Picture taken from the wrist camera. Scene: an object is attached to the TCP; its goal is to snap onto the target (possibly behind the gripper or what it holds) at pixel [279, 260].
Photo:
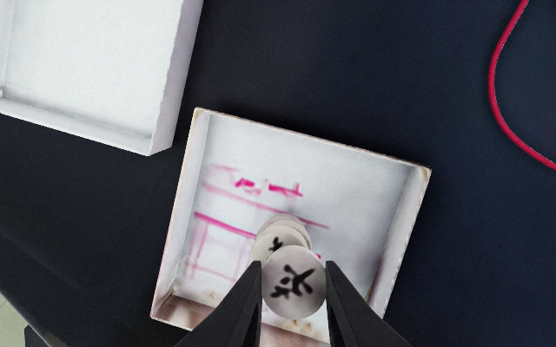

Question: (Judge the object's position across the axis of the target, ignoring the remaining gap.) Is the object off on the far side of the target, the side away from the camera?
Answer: Yes
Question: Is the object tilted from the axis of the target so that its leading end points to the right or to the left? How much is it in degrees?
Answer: 1 deg left
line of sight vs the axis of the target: 24 deg
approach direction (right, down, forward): [0.10, -0.10, 0.99]
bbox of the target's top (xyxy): [249, 231, 308, 288]
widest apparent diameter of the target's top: 60 px
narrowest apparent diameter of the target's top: 56 px
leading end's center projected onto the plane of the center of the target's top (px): (294, 270)
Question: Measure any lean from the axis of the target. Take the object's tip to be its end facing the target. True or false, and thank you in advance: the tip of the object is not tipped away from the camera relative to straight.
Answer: False
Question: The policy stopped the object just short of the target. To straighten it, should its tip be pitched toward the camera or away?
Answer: Its tip should be pitched toward the camera.
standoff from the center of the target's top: 5.7 mm
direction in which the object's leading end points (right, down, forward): [0.06, 0.08, 0.99]
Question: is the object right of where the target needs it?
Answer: yes
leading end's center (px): (293, 276)
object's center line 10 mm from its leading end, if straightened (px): (292, 289)
